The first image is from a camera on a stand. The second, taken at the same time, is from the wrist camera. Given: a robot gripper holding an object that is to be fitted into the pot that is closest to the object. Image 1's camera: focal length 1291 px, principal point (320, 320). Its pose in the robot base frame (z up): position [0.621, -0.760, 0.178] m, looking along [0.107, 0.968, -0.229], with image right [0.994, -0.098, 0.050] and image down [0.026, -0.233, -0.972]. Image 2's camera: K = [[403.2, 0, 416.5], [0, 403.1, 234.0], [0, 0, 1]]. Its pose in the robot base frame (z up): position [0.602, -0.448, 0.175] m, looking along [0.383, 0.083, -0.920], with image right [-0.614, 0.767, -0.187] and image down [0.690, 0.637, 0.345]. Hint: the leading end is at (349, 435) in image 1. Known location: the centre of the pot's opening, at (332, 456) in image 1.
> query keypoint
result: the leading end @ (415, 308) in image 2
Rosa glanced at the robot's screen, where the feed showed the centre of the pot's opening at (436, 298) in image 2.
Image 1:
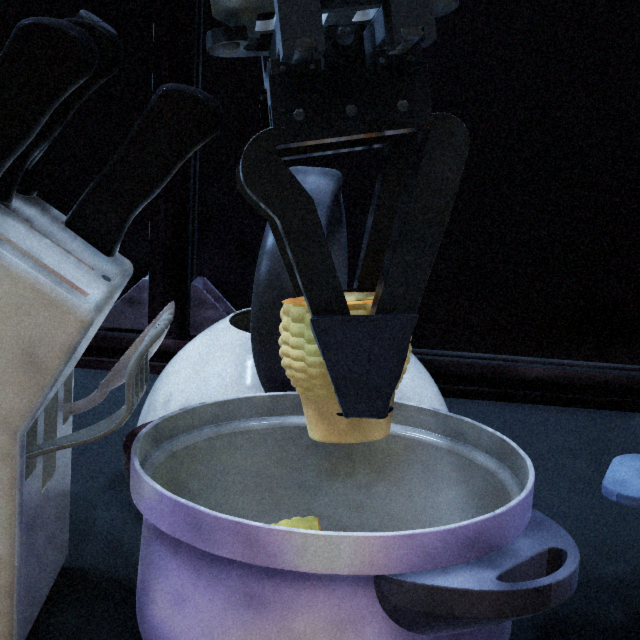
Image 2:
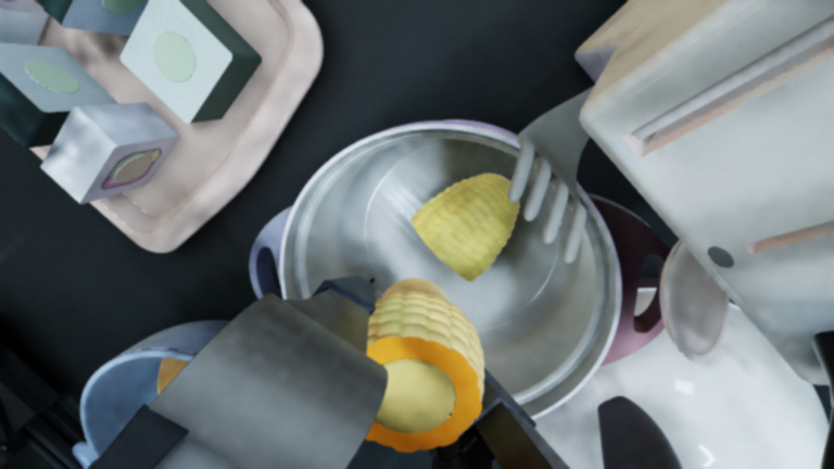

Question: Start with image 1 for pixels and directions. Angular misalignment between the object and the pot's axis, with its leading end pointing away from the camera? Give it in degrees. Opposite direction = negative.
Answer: -7

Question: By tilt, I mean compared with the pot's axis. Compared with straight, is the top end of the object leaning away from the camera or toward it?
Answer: Away
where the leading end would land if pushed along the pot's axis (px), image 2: (419, 297)
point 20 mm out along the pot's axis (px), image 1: (336, 387)

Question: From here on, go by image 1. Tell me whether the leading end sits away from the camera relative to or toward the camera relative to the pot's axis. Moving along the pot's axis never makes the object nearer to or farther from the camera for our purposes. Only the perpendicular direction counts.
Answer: toward
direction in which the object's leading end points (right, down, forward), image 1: [0.05, 0.99, 0.11]
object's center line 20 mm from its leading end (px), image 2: (412, 348)
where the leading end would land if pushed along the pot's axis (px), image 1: (348, 461)
